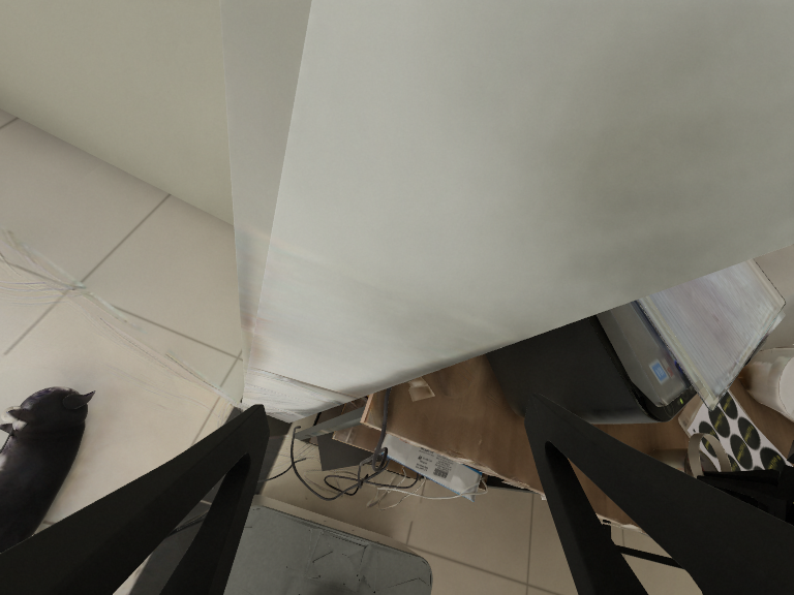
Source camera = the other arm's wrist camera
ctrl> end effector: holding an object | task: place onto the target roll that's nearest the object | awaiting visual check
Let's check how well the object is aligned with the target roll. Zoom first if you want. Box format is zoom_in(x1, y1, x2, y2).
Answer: zoom_in(580, 395, 780, 595)
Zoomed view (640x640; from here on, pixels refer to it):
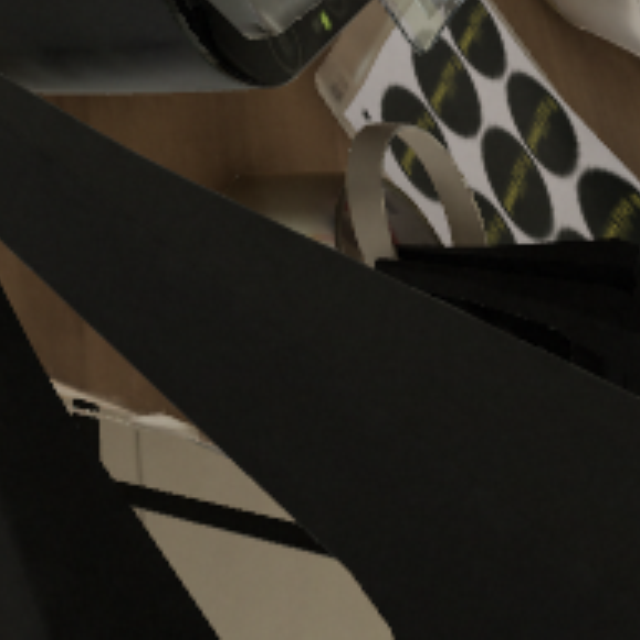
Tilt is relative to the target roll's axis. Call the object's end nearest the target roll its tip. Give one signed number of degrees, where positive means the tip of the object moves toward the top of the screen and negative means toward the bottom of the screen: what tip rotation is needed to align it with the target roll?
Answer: -5
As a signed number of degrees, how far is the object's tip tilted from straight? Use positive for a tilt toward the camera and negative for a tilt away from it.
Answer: +3°
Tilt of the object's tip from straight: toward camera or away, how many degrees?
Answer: Toward, 3°
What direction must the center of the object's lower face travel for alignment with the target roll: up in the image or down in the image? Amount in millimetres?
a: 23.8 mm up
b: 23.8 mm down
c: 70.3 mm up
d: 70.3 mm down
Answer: b
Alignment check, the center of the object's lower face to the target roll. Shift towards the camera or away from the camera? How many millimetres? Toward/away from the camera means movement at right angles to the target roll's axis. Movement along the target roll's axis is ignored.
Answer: Unclear from this view: somewhere between 12.0 mm towards and 1.0 mm towards. I'd look again from closer, or from another side.
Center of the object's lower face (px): (402, 222)
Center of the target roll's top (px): (403, 280)
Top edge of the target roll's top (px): (368, 171)
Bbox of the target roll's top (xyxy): [335, 171, 472, 396]
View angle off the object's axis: 66 degrees
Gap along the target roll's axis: 5.0 mm
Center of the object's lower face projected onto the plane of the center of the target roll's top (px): (389, 221)
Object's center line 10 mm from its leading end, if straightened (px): (428, 223)
